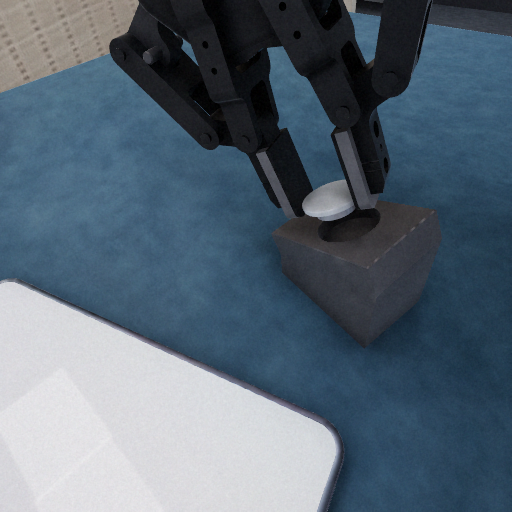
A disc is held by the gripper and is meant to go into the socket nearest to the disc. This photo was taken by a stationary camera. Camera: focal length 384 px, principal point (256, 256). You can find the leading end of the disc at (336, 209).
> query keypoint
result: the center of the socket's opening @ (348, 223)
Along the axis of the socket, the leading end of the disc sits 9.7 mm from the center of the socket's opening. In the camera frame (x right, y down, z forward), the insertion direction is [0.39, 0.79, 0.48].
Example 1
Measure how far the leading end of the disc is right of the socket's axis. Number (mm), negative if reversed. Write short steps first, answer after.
Leading end at (336, 209), socket at (348, 223)
Gap along the axis ≈ 9.7 mm
Pushed straight in, it lands at (342, 226)
Its miss has a component of 6.3 px left
Scale that way ≈ 2.12 px/mm
Offset = 6.3 / 2.12 = 3.0 mm
Answer: -3.0
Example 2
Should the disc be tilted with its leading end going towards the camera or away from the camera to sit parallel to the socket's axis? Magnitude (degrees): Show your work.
Leading end at (336, 209)
10 mm back along its center line: (330, 191)
If it were straight, that would be at (330, 191)
The difference has a component of 0.2 px away from the camera
At about 0.89 px/mm, that's 0.2 / 0.89 = 0.2 mm
Its tail end leans asin(0.2 / 10) = 1° that way, so its leading end points towards the camera
Answer: away, 1°
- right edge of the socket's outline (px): (379, 212)
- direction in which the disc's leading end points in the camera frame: [0.39, 0.80, 0.46]
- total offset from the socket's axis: 3.2 mm
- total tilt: 1°
